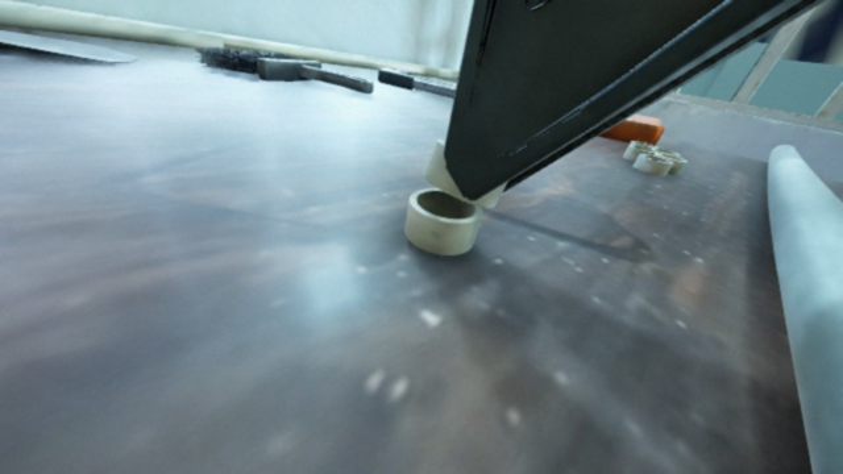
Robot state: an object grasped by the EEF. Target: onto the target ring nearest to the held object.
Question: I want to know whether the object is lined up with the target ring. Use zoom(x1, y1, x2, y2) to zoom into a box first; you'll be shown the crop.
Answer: zoom(340, 100, 530, 290)
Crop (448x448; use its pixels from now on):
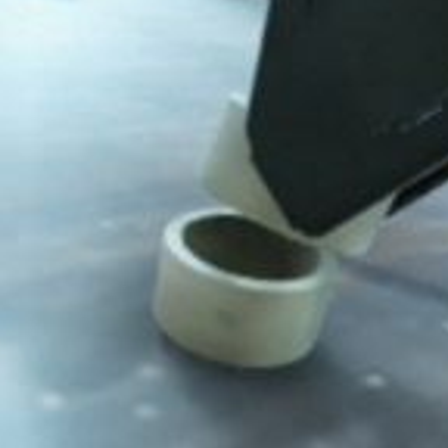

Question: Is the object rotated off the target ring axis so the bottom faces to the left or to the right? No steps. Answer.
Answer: Left

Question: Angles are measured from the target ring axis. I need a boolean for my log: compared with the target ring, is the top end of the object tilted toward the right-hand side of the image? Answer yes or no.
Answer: yes

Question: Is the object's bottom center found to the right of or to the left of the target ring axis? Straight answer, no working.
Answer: Right

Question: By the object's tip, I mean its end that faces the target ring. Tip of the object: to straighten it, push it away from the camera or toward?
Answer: Away

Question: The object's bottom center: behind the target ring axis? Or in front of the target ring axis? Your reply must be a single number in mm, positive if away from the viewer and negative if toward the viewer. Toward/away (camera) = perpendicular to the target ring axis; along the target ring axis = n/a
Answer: -0.7

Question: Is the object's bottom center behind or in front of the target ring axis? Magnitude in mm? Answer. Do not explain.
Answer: In front, 0.7 mm

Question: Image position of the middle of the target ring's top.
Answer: (251, 245)

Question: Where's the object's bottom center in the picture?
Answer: (280, 212)

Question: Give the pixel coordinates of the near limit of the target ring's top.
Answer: (240, 286)

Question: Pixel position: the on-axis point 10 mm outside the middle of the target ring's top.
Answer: (270, 166)

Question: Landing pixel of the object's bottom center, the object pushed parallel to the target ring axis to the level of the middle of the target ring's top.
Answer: (270, 252)

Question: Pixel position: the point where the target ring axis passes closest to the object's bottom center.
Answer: (261, 206)
